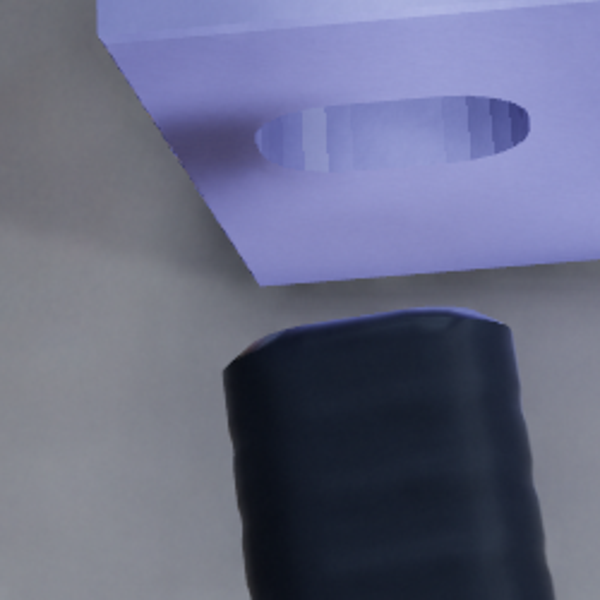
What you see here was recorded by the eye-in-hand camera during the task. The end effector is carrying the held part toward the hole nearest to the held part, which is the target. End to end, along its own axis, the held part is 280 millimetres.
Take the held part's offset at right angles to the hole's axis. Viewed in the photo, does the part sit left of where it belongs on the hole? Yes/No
Yes
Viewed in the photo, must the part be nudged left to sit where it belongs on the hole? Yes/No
No
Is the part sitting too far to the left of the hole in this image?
Yes
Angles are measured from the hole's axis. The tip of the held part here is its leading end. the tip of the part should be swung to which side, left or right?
right
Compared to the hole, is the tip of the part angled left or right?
Left.
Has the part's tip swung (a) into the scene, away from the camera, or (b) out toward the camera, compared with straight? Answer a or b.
a
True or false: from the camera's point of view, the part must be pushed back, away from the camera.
True
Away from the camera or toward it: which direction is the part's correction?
Away from the camera.
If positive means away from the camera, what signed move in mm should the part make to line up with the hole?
+9 mm
